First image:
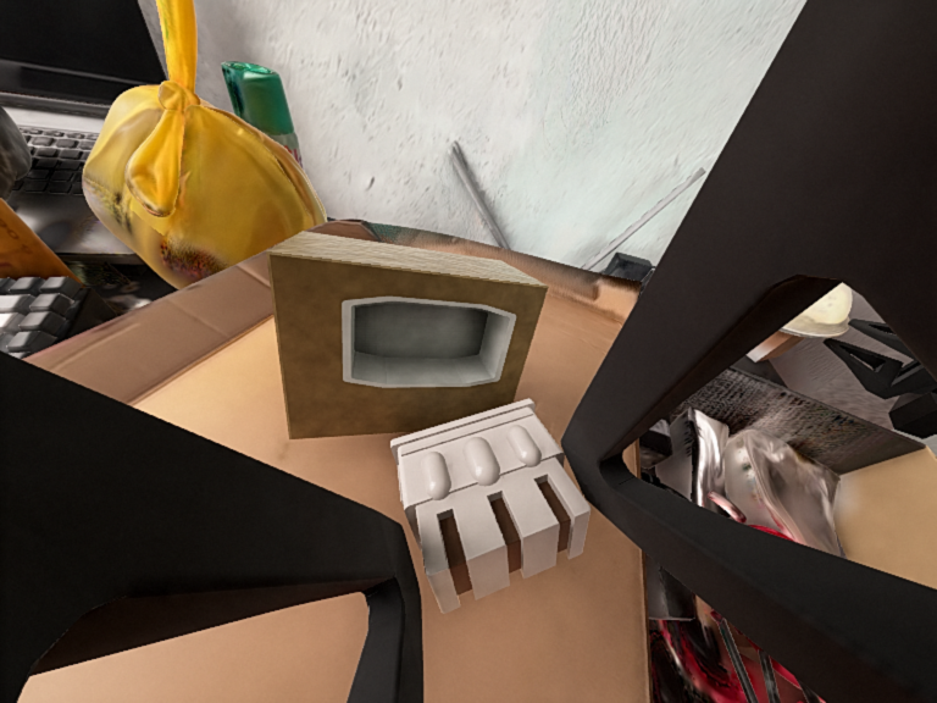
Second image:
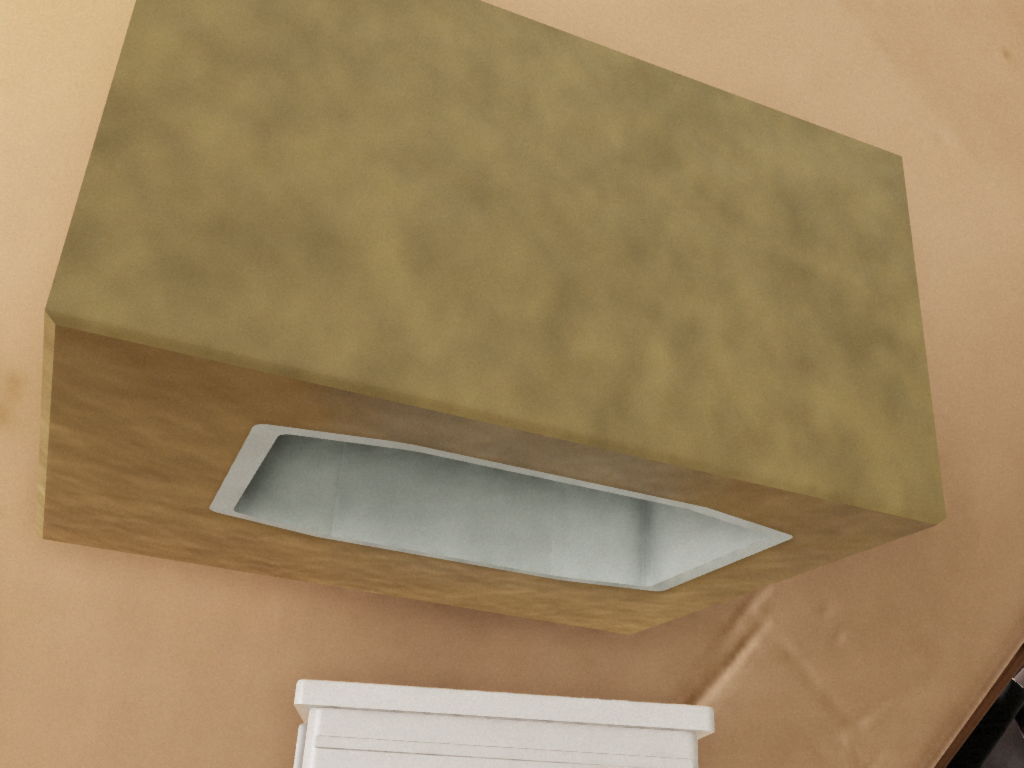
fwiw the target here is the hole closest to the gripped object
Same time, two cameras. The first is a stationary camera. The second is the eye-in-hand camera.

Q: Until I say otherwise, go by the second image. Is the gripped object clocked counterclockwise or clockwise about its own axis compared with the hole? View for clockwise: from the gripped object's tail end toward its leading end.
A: counterclockwise
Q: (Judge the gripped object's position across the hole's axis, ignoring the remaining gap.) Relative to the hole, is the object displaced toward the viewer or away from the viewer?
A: Away from the viewer
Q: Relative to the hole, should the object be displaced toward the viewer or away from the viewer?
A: Toward the viewer
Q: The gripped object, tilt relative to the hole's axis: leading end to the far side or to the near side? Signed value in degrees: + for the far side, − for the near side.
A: 0
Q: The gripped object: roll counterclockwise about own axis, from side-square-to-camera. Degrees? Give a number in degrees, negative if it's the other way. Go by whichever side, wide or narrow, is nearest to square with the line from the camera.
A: -5
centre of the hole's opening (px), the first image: (433, 347)
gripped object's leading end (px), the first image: (467, 442)
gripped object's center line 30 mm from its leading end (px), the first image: (507, 541)
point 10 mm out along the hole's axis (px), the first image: (439, 364)
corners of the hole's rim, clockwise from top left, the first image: (350, 297), (511, 311), (493, 383), (350, 384)
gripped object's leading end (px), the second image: (499, 706)
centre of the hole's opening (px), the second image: (496, 523)
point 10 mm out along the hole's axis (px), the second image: (488, 634)
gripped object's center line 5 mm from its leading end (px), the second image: (497, 754)
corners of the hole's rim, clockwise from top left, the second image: (285, 423), (784, 529), (639, 591), (228, 517)
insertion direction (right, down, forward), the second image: [0.06, -0.90, 0.43]
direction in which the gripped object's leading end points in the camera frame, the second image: [0.05, -0.90, 0.43]
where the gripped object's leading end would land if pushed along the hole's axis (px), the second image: (506, 602)
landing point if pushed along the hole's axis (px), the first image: (458, 417)
